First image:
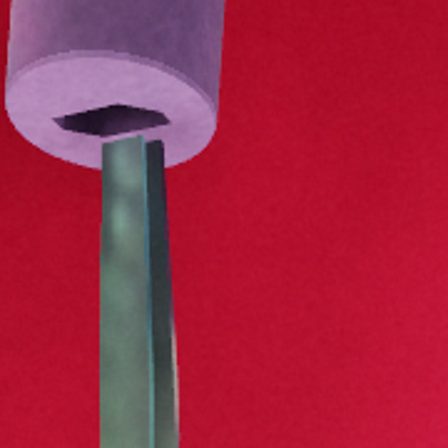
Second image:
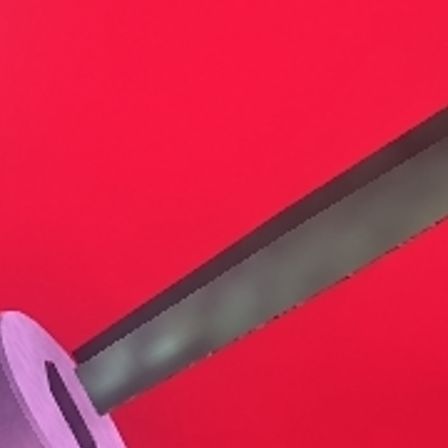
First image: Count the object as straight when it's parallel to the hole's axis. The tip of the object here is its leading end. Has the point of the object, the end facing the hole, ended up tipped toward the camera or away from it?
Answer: Toward the camera
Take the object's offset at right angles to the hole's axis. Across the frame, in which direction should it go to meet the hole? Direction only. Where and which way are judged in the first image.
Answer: left
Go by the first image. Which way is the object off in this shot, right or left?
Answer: It's off to the right.
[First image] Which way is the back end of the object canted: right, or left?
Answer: It's canted right.
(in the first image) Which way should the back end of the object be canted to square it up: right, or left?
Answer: It should be canted left.
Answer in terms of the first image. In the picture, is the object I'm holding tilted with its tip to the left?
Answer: Yes
